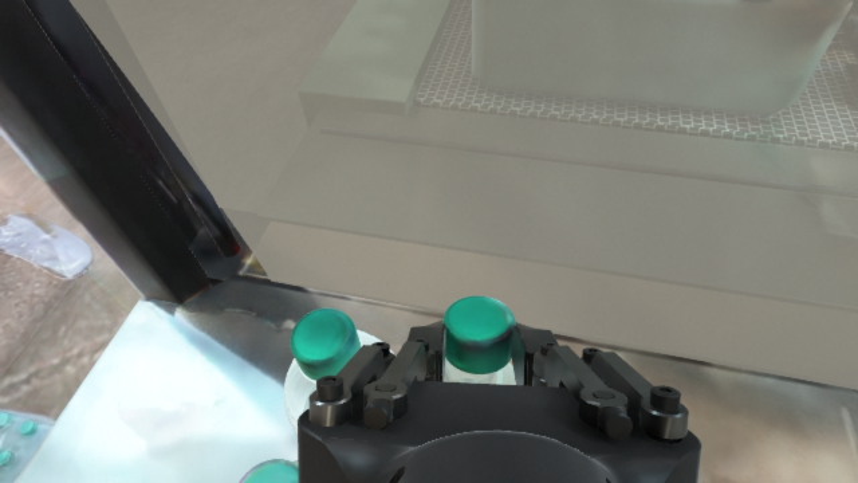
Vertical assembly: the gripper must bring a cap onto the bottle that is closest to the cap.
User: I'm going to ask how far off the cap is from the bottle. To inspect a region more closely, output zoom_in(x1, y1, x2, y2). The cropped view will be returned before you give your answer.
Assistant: zoom_in(420, 270, 560, 410)
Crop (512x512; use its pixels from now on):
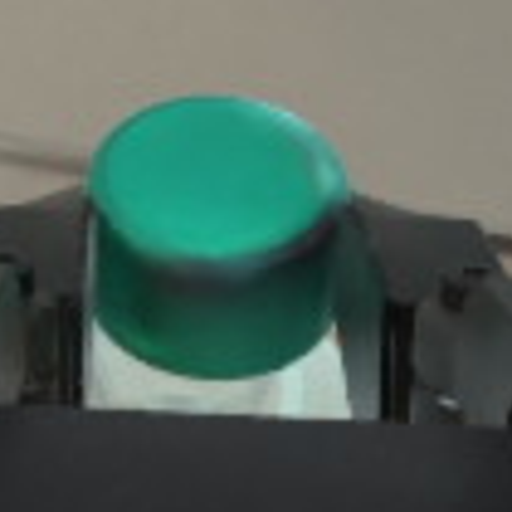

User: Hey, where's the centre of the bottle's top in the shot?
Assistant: [177, 320]

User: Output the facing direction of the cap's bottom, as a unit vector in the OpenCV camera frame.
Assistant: [0.01, 0.81, 0.58]

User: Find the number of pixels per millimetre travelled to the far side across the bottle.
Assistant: 7.5

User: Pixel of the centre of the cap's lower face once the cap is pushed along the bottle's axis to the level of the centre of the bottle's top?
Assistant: [210, 306]

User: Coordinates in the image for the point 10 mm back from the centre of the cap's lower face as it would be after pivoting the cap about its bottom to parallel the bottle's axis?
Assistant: [212, 240]

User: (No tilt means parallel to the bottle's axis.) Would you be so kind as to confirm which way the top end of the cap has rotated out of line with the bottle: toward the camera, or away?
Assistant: Away

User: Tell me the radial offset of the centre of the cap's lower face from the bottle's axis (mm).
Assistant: 4.5
